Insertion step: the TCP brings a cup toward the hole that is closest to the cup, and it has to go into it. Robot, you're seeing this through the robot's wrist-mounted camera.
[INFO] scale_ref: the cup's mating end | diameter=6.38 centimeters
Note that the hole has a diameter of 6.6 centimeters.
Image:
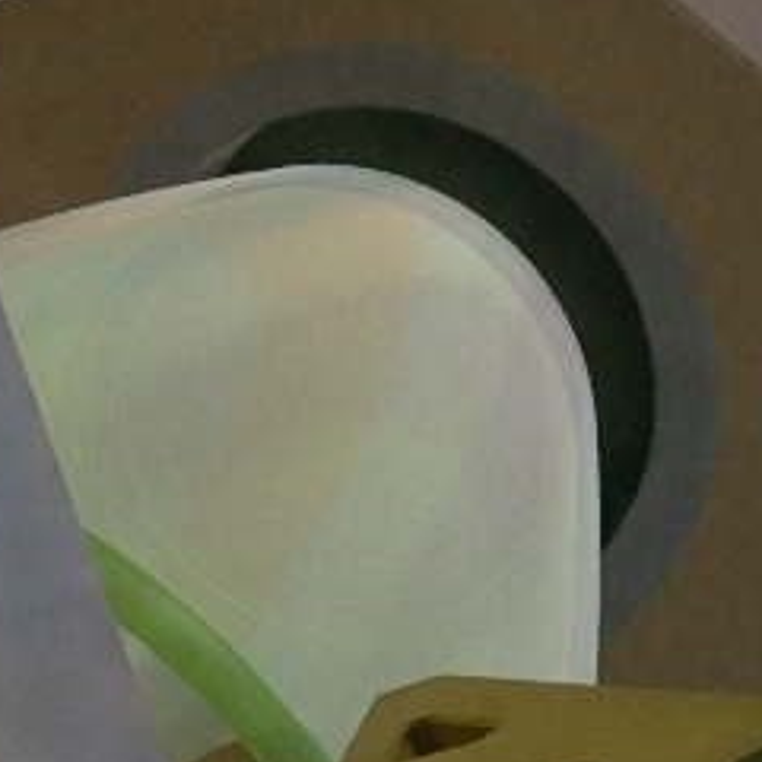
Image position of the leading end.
[337, 418]

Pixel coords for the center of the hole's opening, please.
[377, 377]

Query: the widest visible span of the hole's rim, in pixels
560

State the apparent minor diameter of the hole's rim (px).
504

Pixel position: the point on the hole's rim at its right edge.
[655, 408]

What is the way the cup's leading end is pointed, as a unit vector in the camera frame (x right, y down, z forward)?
[0.27, -0.12, 0.96]

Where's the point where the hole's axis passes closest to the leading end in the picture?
[336, 422]

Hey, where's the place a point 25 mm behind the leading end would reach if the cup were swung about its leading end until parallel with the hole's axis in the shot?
[265, 498]

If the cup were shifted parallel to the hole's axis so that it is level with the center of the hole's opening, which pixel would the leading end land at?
[377, 373]

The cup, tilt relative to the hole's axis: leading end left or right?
left

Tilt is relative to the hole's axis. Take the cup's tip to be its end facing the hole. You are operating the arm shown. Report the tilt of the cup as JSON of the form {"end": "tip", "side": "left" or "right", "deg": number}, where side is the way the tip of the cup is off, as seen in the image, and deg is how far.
{"end": "tip", "side": "left", "deg": 3}

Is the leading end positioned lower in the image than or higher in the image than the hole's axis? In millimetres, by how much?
0.5 mm higher

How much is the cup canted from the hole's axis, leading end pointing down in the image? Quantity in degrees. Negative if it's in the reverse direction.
3
